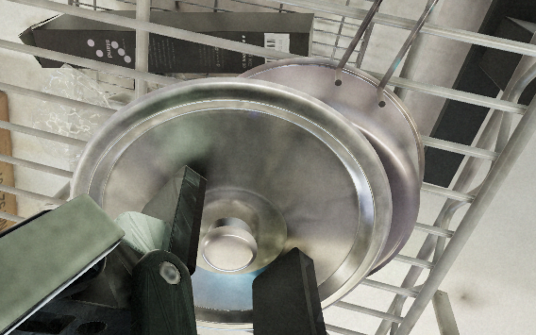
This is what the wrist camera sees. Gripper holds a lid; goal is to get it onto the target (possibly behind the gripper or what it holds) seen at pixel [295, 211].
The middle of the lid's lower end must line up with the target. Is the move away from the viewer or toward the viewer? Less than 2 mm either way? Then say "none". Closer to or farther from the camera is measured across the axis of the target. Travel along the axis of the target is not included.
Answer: Away
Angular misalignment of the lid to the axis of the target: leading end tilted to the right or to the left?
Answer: Left
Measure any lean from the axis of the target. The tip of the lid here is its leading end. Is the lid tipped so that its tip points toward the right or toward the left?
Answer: Its tip points toward the left.
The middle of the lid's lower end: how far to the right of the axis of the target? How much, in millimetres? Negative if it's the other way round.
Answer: -20.4
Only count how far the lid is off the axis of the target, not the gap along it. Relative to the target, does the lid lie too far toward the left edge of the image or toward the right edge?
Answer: It lies too far toward the left edge.
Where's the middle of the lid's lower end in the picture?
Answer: (230,225)
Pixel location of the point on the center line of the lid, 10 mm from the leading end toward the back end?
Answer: (229,246)
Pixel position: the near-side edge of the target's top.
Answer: (326,108)
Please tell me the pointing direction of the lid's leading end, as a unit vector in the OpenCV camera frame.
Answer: [0.03, -0.57, 0.82]
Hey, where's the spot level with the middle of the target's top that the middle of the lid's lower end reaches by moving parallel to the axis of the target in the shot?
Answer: (245,184)
